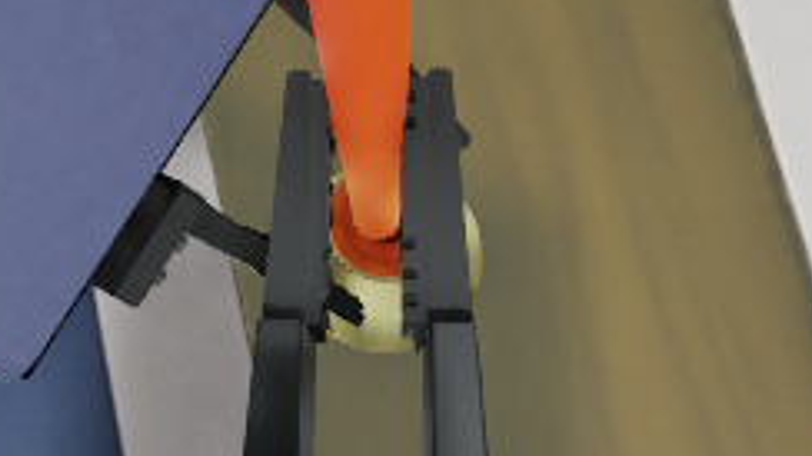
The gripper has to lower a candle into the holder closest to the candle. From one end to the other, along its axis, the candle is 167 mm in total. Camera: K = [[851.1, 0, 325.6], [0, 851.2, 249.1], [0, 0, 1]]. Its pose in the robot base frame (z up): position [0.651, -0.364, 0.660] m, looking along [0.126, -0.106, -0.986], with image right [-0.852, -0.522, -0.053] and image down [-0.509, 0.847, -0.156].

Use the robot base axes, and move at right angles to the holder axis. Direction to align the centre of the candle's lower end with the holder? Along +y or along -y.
-y
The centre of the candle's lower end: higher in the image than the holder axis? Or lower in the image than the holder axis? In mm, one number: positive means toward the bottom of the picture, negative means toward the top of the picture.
1.9
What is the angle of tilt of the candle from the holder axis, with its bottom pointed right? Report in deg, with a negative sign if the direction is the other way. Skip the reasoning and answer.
1.1
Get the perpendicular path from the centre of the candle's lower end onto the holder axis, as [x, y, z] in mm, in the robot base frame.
[-1.7, -3.2, 0.0]
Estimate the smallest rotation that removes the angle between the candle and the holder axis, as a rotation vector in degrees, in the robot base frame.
[2, 0, 0]
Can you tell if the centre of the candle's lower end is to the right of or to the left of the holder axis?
left
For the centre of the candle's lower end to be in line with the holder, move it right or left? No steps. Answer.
right
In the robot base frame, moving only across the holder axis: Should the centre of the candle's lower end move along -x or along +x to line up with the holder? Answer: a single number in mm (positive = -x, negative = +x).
1.7
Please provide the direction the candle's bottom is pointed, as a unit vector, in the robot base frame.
[-0.01, -0.03, -1.00]
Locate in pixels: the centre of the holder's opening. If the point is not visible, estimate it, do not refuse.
(388, 216)
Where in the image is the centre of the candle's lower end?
(376, 217)
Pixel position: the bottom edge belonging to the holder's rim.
(389, 274)
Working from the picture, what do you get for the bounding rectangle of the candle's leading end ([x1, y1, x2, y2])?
[354, 195, 399, 240]
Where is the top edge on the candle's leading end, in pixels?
(376, 195)
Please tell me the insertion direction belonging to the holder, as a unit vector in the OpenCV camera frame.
[0.05, 0.16, 0.99]
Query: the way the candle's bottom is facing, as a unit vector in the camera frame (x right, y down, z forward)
[0.07, 0.14, 0.99]
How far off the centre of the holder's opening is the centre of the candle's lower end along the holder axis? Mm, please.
Hard to tell when looking along the axis: probably 2 to 26 mm. A side view would settle it.
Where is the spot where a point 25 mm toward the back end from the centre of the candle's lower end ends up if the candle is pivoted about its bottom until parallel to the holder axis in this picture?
(377, 196)
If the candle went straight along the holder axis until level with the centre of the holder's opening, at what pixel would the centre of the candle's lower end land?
(376, 224)
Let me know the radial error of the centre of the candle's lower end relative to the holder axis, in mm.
3.6
